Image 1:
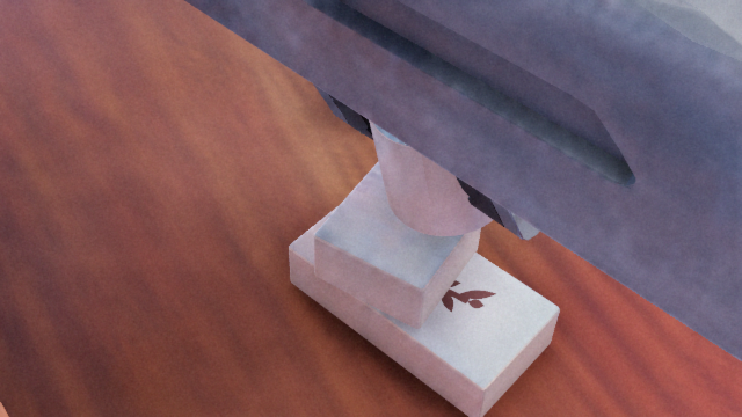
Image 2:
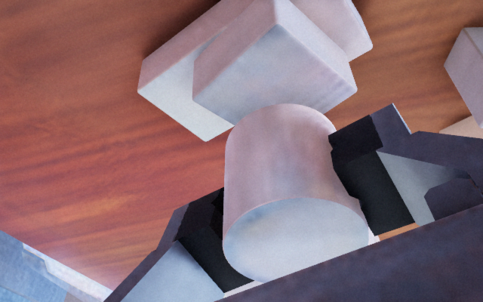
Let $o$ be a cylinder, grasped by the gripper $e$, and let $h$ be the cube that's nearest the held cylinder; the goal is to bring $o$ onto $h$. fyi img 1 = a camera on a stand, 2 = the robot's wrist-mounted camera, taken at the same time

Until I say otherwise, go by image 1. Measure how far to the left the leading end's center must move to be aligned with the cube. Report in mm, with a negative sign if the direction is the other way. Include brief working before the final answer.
Leading end at x=449, y=186, cube at x=400, y=221
Gap along the axis ≈ 8.0 mm
Pushed straight on, it lands at x=446, y=209
Its miss has a component of 44.6 px to the right
Scale that way ≈ 4.28 px/mm
Offset = 44.6 / 4.28 = 10.4 mm
Answer: +10.4
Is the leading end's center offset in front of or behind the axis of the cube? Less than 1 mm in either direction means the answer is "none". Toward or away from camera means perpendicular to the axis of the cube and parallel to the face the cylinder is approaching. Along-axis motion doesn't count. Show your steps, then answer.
Image 1: leading end at x=449, y=186, cube at x=400, y=221
Image 2: leading end at x=281, y=150, cube at x=274, y=96
Let g be the gap along the axis, d the offset away from image 1's camera, and s the offset to the right in image 1
s ≈ 10.4 mm
In image 1 it looks 8.8 mm out along the axis: 0.66 g + 0.75 d - 0.03 s = 8.8
In image 2 it looks -0.2 mm across the axis (right is positive): 0.89 d - 0.45 s = -0.2
Solving: g = 8.1 mm, d = 5.0 mm
Answer: behind
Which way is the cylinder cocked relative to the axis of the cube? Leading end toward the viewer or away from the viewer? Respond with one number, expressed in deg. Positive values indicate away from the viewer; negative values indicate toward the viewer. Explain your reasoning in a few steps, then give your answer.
If it were straight, the cylinder would be seen about 43° from end-on
It's seen about 39° from end-on
Its tail end leans 43 - 39 = 4° toward the viewer, so its leading end points away from the viewer
Answer: +4
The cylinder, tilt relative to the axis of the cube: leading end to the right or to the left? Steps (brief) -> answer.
Leading end at x=449, y=186
10 mm back along its center line: x=444, y=158
If it were straight, that would be at x=453, y=155
The difference has a component of 7.9 px to the left
At about 4.52 px/mm, that's 7.9 / 4.52 = 1.7 mm
Its tail end leans asin(1.7 / 10) = 10° that way, so its leading end points to the right
Answer: right
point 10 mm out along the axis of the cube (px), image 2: x=279, y=126
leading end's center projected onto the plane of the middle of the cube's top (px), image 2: x=278, y=127
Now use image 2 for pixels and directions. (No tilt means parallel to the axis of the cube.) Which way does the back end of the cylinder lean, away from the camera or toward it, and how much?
Toward the camera, 11 degrees.
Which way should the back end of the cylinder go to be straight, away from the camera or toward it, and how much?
Away from the camera, 11 degrees.
